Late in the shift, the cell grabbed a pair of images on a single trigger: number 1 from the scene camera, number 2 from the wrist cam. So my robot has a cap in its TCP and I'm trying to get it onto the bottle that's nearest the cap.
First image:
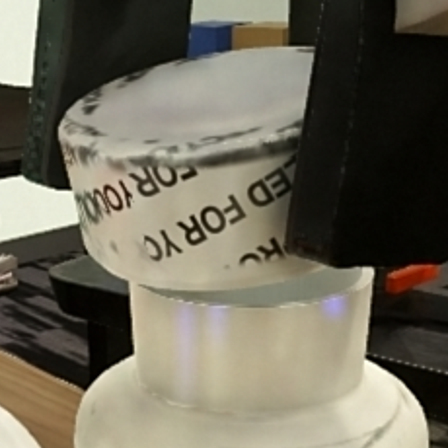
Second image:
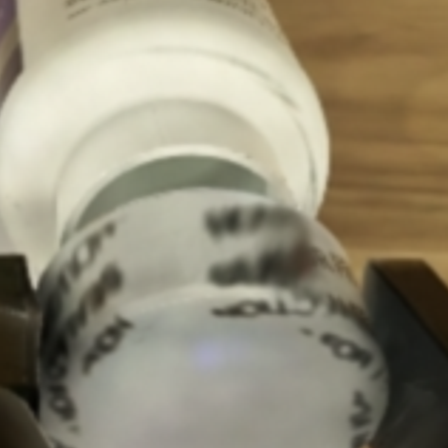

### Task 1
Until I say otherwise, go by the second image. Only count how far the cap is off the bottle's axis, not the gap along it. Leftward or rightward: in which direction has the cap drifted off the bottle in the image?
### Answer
Leftward
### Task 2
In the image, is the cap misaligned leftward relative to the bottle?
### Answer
Yes
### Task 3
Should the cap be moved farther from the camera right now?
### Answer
No
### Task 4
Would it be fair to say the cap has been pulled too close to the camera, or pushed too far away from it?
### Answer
pushed
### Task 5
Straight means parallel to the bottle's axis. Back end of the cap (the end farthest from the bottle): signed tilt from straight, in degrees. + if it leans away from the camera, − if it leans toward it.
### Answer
12°
